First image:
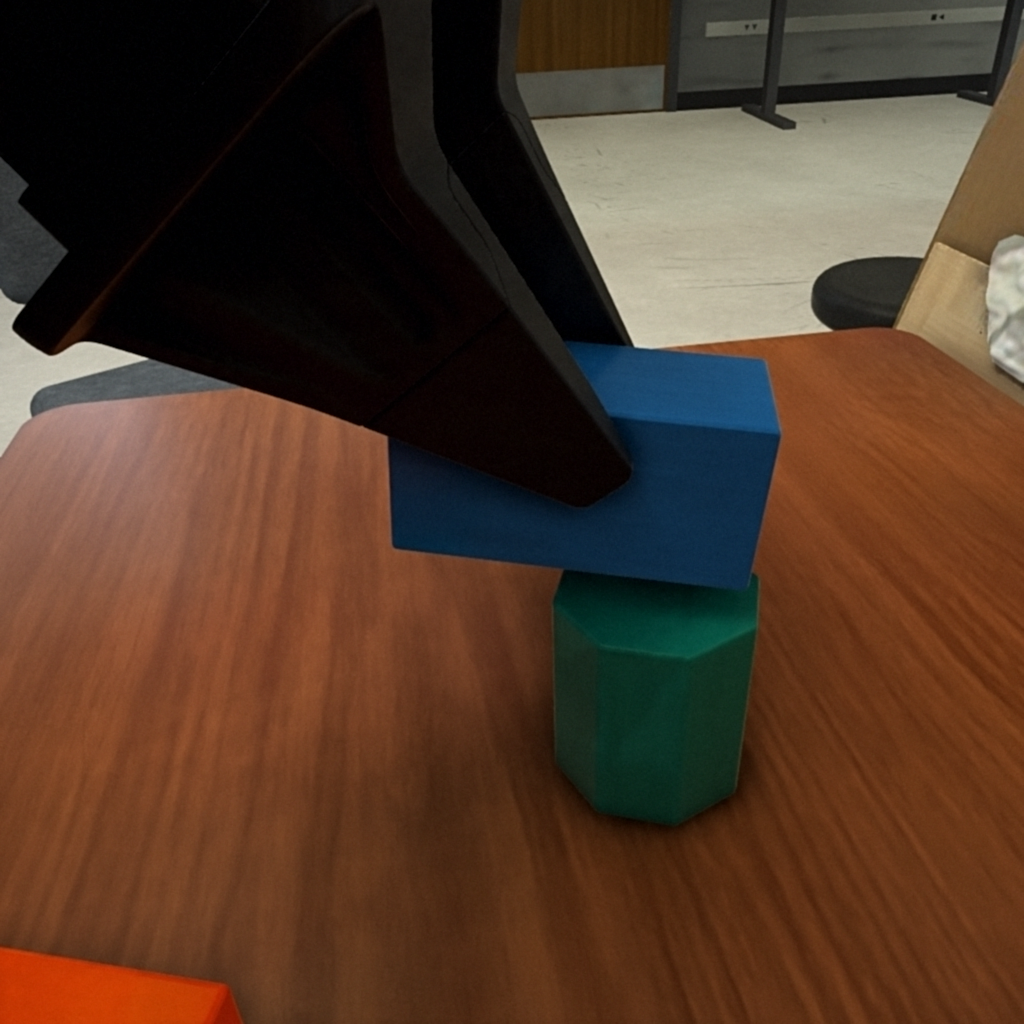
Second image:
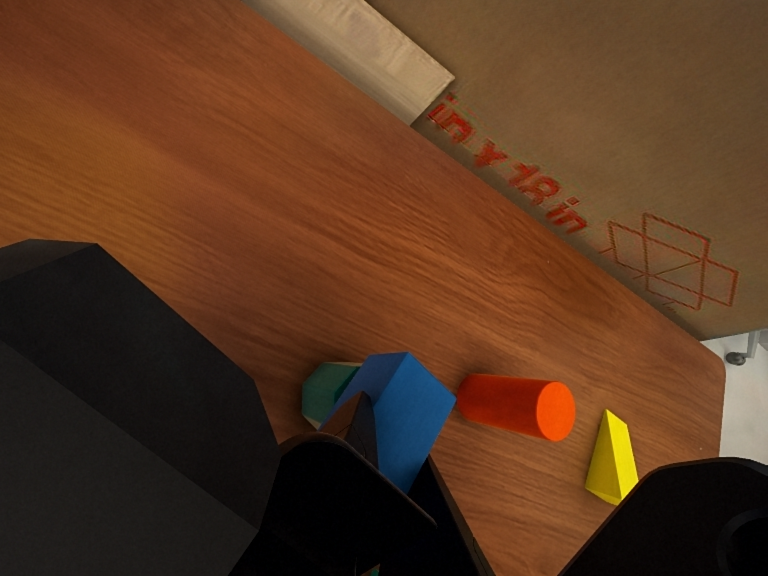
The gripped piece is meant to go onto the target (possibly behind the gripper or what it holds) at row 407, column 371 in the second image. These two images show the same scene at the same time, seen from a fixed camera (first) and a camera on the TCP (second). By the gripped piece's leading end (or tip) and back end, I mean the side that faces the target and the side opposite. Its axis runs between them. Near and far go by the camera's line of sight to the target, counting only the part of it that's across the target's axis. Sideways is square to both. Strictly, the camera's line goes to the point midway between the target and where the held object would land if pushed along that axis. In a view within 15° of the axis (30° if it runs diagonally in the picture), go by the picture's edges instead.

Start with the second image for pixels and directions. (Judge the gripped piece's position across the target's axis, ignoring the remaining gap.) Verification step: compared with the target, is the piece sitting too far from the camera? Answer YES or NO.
NO
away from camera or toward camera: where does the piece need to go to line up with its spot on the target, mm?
away from camera, 9 mm
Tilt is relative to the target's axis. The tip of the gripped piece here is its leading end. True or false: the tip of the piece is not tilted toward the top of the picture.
True
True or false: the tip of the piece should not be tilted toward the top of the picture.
False
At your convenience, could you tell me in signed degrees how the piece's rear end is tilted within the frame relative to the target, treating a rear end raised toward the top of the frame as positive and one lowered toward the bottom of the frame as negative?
+4.3°
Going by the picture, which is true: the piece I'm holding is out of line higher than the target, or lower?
lower
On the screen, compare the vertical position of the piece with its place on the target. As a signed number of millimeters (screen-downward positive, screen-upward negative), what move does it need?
-13 mm
